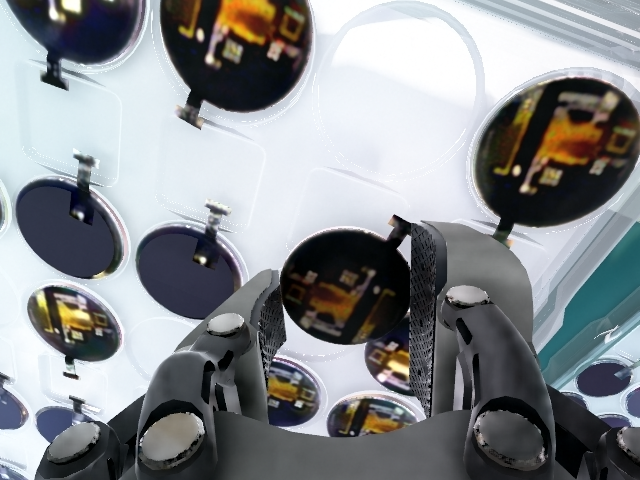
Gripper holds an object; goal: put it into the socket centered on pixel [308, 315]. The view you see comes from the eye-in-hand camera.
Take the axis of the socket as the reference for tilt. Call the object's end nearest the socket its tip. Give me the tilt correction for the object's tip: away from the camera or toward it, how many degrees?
Toward the camera, 5°

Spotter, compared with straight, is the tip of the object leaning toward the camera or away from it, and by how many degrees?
Away from the camera, 5°

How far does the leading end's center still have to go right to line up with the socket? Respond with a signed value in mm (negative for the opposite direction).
-12

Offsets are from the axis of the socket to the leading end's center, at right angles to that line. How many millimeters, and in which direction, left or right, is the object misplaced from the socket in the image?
12 mm, right

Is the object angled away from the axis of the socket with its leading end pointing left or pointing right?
Left

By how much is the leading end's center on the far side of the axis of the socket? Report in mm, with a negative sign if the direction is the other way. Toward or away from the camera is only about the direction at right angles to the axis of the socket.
-26

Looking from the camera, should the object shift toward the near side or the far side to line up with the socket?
Far side
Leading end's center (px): [345, 286]
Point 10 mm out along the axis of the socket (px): [303, 332]
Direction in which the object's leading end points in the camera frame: [0.07, -0.39, 0.92]
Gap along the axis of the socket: 11 mm
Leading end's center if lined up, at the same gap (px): [303, 334]
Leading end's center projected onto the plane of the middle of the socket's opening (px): [348, 269]
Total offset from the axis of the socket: 28 mm
